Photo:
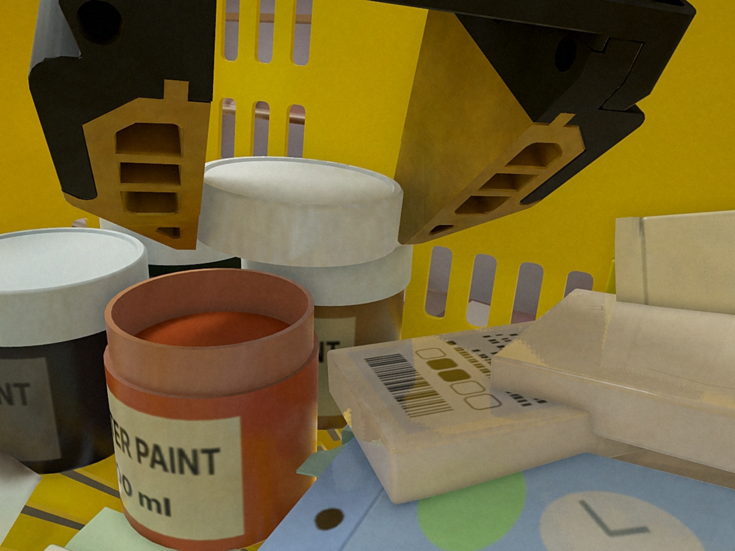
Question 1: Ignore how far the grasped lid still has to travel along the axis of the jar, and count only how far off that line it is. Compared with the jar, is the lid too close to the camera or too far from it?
Too far

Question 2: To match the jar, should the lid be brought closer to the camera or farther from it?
Closer

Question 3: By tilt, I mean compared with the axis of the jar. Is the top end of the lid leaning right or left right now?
Right

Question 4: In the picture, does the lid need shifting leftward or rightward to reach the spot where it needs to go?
It needs shifting leftward.

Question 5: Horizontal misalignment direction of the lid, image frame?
right
